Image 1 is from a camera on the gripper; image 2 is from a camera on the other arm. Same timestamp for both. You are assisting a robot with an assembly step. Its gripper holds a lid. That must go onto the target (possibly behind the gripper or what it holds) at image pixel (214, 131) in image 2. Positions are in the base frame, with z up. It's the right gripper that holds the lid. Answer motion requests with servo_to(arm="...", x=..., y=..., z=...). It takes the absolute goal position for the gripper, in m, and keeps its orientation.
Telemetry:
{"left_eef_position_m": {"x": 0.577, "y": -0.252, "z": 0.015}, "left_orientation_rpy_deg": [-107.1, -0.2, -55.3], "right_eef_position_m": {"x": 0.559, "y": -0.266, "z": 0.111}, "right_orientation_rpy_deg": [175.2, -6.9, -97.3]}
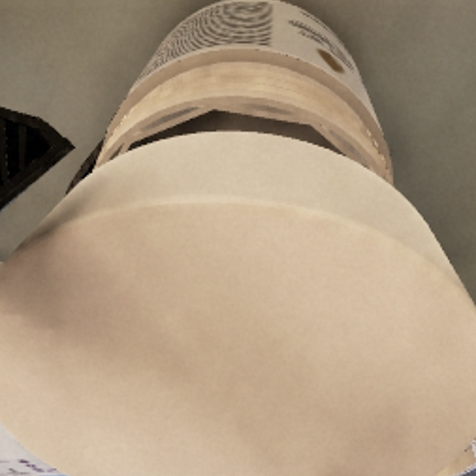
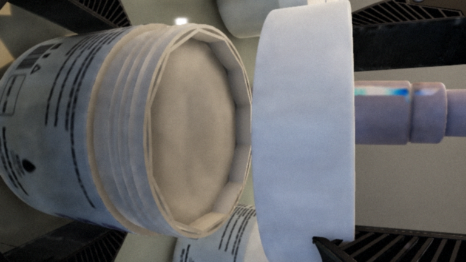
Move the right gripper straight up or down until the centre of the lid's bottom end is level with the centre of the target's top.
servo_to(arm="right", x=0.559, y=-0.266, z=0.079)
